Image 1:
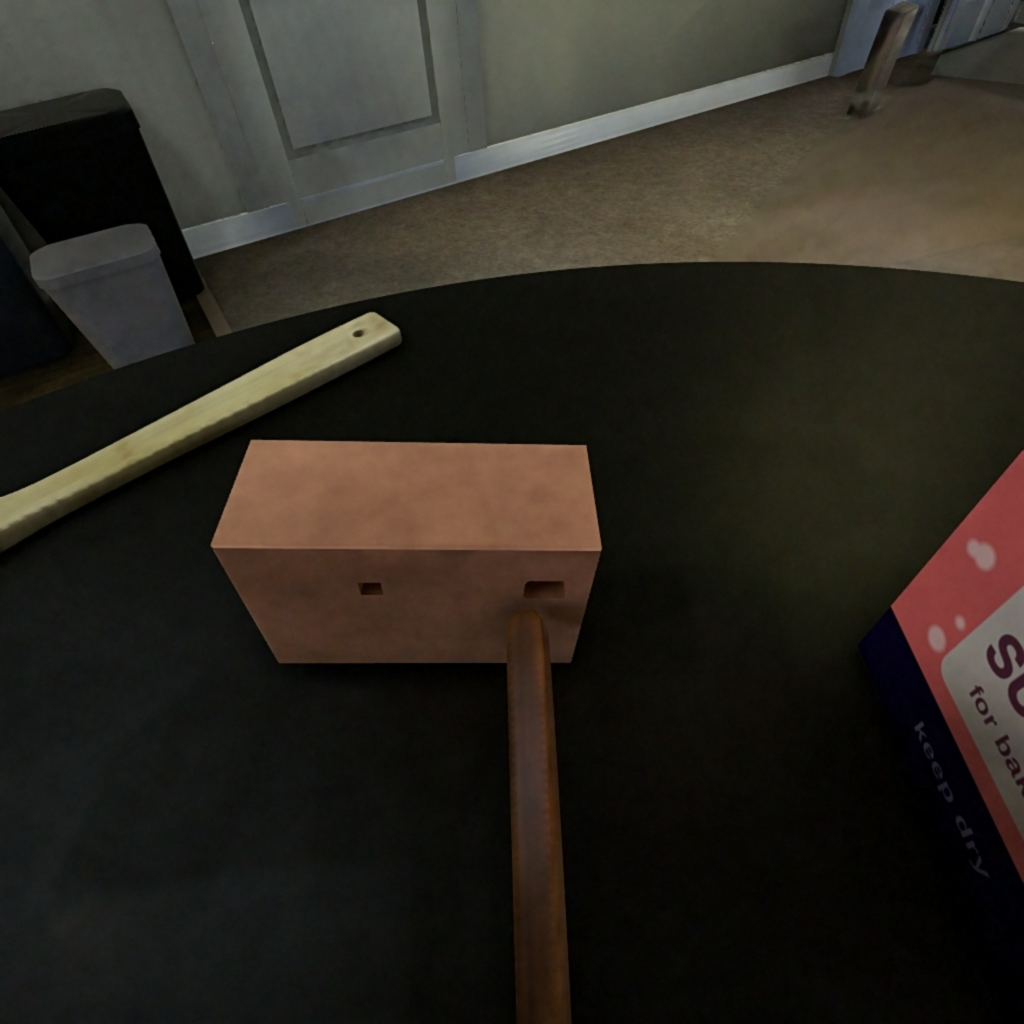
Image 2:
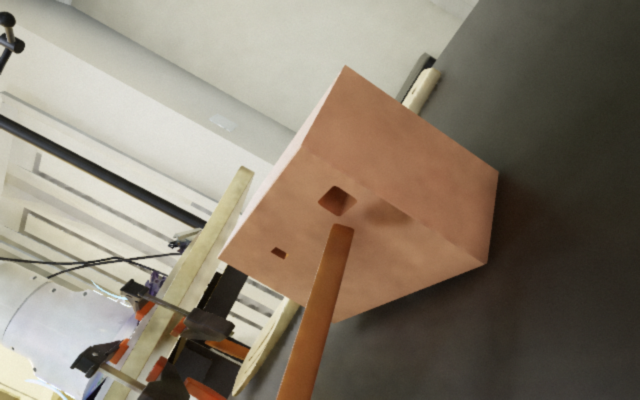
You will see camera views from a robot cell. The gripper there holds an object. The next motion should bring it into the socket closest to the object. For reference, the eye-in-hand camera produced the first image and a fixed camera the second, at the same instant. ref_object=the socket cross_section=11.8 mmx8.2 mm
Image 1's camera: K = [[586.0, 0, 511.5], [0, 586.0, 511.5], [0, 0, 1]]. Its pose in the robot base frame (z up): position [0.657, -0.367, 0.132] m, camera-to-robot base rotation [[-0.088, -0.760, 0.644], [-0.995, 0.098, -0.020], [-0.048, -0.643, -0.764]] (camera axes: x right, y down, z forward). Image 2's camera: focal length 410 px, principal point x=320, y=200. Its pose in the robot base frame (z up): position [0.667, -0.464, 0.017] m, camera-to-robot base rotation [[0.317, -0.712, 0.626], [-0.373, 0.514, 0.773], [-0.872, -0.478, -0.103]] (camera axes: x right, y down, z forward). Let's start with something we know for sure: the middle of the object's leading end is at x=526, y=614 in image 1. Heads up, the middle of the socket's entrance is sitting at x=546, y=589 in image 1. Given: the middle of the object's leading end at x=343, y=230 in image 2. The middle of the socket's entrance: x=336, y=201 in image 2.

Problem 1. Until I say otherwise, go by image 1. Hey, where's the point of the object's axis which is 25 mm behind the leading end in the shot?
x=530, y=710

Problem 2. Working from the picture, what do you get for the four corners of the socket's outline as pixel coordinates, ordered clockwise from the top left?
x=524, y=580, x=570, y=581, x=567, y=598, x=523, y=597

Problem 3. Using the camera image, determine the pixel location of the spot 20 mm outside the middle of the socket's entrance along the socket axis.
x=551, y=660

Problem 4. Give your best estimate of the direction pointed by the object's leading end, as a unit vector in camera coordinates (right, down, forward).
[-0.03, -0.82, 0.57]

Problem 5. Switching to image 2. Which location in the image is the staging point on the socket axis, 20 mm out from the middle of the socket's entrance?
x=311, y=261

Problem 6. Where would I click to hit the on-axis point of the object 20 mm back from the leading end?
x=326, y=294

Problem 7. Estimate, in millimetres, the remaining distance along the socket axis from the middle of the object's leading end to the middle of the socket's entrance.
3.7 mm

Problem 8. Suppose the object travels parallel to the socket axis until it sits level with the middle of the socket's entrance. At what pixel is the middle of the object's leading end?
x=347, y=220

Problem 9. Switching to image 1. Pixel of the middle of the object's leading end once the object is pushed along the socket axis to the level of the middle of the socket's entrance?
x=525, y=602

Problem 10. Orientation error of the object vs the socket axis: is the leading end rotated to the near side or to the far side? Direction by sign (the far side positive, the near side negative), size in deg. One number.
-5

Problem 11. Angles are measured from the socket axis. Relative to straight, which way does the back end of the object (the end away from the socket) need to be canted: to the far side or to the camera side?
Camera side

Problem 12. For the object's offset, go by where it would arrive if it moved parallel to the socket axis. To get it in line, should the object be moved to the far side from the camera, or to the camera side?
To the camera side, 5.8 mm.

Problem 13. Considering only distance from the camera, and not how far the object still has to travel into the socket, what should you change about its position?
Move it closer to the camera

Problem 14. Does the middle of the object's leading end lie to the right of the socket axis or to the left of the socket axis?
left

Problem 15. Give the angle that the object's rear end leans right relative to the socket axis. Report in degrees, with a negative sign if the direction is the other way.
0

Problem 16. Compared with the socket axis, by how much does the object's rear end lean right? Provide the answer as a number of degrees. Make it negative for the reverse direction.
0

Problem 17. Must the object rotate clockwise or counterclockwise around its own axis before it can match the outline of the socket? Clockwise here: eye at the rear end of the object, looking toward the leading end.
clockwise

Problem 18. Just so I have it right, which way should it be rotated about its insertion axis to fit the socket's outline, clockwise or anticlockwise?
Clockwise
